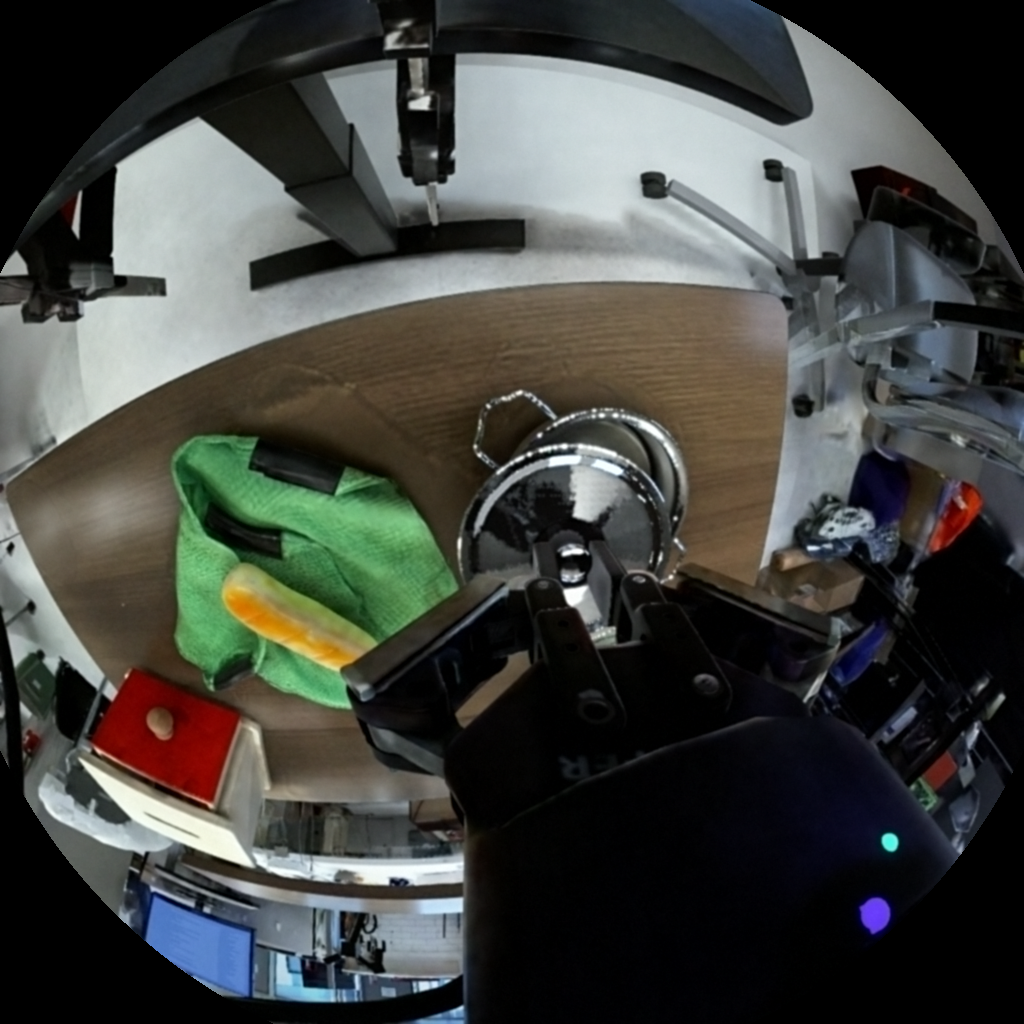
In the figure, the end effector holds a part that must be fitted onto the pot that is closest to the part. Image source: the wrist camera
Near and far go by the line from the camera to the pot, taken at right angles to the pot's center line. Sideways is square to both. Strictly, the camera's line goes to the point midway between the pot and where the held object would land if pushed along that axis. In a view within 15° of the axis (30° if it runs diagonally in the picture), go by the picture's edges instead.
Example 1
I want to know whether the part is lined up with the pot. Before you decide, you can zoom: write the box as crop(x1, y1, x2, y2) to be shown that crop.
crop(350, 360, 760, 770)
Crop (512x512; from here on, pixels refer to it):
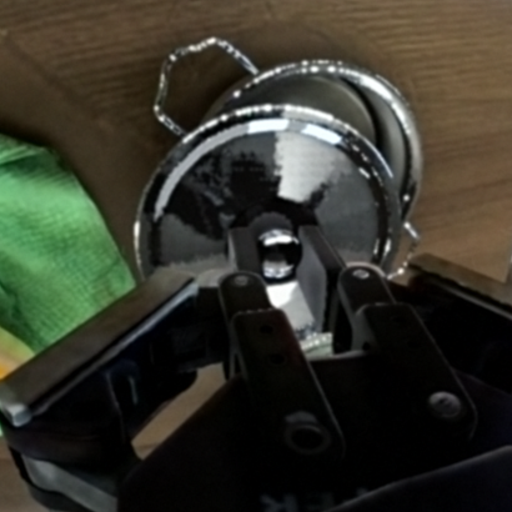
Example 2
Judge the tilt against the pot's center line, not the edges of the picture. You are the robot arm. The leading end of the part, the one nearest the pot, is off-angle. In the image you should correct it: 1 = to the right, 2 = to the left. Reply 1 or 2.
2
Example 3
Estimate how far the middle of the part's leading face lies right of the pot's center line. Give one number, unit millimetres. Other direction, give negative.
-22.9
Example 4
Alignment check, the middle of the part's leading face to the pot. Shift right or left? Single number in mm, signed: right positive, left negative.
22.9
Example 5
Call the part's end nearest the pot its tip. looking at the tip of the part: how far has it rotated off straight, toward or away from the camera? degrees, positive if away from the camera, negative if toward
+11°
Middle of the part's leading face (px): [272, 240]
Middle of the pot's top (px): [313, 191]
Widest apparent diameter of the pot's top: 258 px
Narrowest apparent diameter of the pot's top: 217 px
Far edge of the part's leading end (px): [334, 330]
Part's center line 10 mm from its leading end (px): [277, 252]
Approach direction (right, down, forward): [-0.16, -0.43, 0.89]
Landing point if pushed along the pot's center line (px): [263, 223]
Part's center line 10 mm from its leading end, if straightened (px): [280, 255]
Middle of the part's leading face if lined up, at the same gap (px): [326, 206]
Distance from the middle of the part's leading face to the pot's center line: 22.9 mm
